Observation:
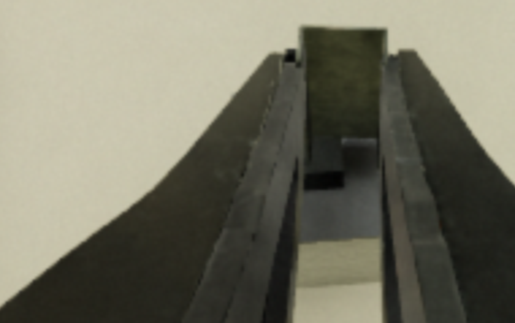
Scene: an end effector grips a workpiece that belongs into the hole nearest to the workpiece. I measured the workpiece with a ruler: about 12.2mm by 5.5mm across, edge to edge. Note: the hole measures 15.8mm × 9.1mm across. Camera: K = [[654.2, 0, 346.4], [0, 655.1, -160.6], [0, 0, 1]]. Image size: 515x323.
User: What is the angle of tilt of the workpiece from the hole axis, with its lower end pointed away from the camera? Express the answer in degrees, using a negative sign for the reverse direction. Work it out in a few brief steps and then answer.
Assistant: Lower end at (344, 151)
30 mm back along its center line: (342, 59)
If it were straight, that would be at (335, 74)
The difference has a component of 13.6 px away from the camera
At about 6.95 px/mm, that's 13.6 / 6.95 = 2.0 mm
Its back end leans asin(2.0 / 30) = 4° that way, so its lower end points toward the camera
Answer: -4
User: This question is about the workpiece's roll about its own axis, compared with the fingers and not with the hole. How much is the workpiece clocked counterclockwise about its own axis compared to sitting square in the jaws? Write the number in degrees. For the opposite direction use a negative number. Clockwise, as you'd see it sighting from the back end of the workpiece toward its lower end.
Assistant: -1
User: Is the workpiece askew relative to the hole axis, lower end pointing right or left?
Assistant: Left
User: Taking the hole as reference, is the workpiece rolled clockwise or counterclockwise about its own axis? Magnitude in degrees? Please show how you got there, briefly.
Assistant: Across its lower end, its midline runs from (308, 150) to (380, 152)
Matched to the hole, that would run from (308, 153) to (380, 149)
So it's rolled about 5° clockwise
Answer: Clockwise, 5 deg
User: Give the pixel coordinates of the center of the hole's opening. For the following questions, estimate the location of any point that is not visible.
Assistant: (297, 163)
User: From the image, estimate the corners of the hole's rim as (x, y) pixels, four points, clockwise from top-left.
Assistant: (252, 139), (341, 132), (344, 188), (250, 195)
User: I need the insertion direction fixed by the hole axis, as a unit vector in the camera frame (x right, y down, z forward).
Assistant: [0.04, 0.69, 0.72]
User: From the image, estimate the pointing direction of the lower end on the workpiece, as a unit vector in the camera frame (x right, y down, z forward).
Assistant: [0.00, 0.74, 0.67]
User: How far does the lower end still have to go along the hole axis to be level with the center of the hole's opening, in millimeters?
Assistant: 3.2 mm
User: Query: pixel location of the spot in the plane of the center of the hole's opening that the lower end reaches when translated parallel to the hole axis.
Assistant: (345, 157)
